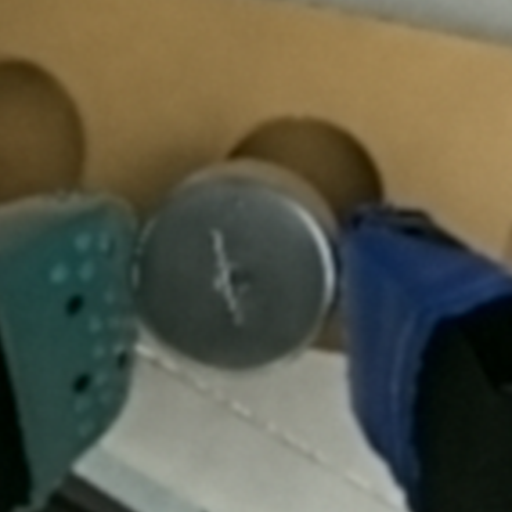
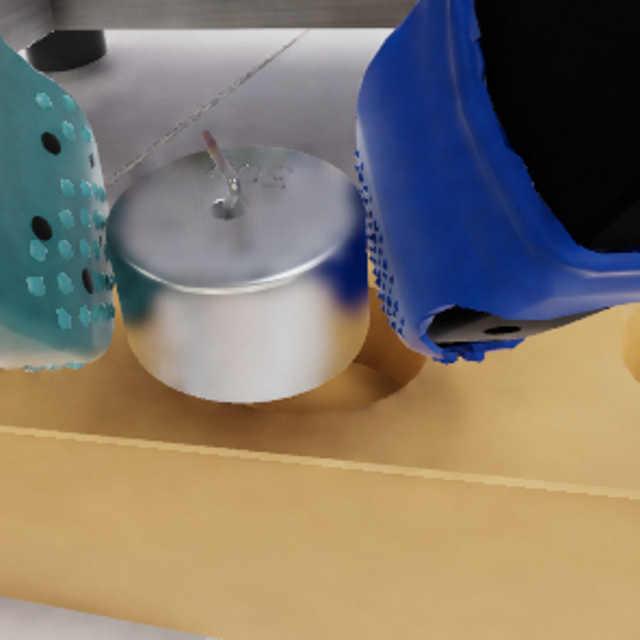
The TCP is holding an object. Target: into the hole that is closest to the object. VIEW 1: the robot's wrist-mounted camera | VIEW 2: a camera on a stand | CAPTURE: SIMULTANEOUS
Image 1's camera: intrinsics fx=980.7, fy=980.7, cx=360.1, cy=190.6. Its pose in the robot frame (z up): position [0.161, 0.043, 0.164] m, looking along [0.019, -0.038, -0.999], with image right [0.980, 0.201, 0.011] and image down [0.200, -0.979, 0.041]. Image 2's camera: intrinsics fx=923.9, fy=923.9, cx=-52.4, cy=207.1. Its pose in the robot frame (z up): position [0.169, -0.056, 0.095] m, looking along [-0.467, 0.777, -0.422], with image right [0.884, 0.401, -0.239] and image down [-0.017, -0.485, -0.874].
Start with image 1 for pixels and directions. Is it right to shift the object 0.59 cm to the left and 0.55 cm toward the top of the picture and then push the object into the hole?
No. That move goes the wrong way. Tilt the object's rear end 6 degrees toward the top of the picture, pivoting on its leading end. Move the object 0.59 cm to the right and 0.55 cm toward the top of the picture. Then push it straight in.
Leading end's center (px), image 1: (246, 251)
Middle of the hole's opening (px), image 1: (294, 207)
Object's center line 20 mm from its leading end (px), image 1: (228, 290)
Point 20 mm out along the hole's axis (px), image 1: (284, 216)
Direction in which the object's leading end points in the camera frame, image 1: [-0.01, -0.15, 0.99]
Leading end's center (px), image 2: (243, 321)
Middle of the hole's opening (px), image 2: (300, 338)
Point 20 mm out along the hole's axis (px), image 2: (285, 181)
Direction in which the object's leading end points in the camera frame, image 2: [0.26, 0.82, 0.52]
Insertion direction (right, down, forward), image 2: [0.24, 0.87, 0.42]
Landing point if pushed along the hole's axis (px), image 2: (249, 372)
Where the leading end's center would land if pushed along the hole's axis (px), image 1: (252, 246)
